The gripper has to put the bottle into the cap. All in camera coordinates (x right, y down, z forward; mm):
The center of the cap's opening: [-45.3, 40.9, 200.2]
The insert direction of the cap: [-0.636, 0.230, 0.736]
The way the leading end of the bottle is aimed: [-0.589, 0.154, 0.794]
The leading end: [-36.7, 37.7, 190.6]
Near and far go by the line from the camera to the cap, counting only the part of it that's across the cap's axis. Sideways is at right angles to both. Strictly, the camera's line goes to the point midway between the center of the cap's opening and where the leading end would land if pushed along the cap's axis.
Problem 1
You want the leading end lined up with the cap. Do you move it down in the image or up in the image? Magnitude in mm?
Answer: down, 0.2 mm
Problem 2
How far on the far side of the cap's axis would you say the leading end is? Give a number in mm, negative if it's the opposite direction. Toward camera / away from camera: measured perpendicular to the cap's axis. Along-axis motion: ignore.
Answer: 0.3
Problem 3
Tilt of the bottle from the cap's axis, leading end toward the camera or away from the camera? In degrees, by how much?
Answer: away, 4°
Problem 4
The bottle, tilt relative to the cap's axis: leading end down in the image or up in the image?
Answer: up
